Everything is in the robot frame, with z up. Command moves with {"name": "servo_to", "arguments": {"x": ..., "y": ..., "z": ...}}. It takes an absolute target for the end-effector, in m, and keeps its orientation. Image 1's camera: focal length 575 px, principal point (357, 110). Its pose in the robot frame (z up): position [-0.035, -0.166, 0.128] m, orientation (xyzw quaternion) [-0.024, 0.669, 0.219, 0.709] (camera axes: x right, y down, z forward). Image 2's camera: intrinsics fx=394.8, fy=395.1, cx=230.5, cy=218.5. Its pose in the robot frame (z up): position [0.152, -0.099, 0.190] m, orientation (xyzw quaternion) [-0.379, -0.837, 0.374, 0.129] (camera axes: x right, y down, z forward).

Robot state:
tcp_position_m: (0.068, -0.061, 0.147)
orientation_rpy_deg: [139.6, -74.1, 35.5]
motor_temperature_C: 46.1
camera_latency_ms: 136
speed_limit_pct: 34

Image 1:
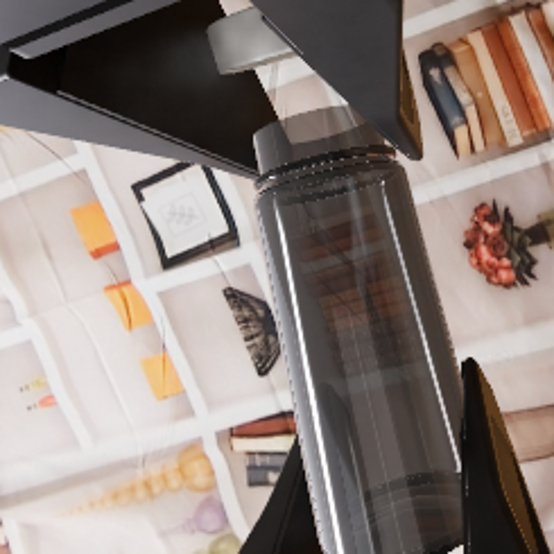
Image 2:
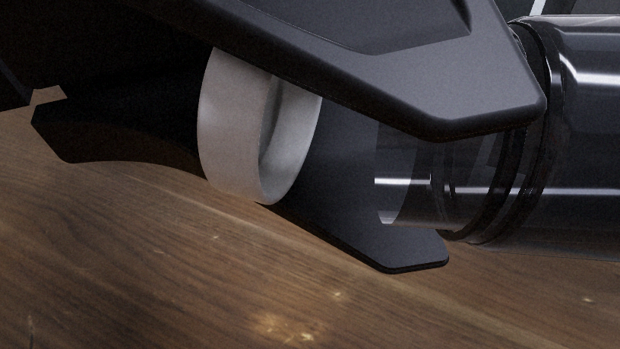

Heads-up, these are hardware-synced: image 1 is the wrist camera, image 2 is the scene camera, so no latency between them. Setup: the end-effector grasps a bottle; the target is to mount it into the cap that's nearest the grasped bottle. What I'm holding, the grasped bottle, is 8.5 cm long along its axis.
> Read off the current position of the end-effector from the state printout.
(0.068, -0.061, 0.147)
